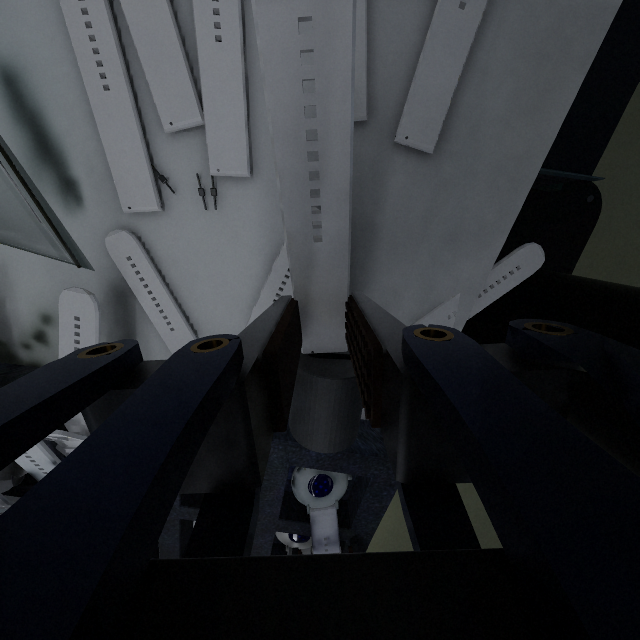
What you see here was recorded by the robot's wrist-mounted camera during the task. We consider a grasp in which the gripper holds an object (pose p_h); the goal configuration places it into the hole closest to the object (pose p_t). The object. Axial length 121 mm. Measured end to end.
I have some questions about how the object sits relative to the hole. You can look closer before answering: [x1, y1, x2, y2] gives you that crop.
[190, 140, 470, 420]
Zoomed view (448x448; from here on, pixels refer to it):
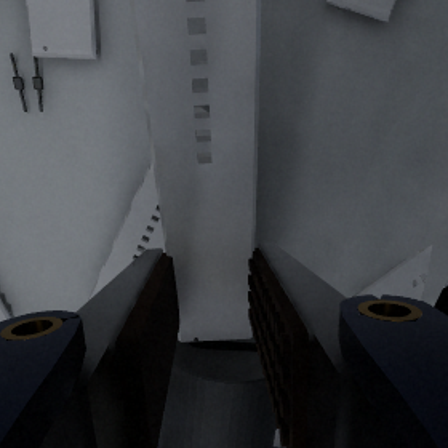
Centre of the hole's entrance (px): [226, 345]
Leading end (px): [215, 337]
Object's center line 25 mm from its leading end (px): [211, 271]
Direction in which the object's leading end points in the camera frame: [0.05, 0.76, 0.65]
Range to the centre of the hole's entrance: 11.8 cm
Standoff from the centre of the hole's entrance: 0.3 cm
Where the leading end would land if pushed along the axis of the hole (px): [214, 346]
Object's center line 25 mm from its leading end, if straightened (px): [223, 256]
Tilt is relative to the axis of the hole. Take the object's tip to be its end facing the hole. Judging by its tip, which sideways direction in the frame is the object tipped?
Right
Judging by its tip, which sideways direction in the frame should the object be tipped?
Left
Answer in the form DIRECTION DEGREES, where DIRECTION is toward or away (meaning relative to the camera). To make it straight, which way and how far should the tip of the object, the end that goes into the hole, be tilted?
toward 20
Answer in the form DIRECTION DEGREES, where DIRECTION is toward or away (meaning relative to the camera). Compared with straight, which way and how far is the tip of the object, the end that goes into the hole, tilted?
away 20
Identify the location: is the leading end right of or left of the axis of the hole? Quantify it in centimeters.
0.4 cm left
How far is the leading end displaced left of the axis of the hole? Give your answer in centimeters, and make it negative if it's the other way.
0.4
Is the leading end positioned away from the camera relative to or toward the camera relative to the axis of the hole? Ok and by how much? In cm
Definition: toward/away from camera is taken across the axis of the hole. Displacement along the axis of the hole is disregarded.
0.1 cm toward
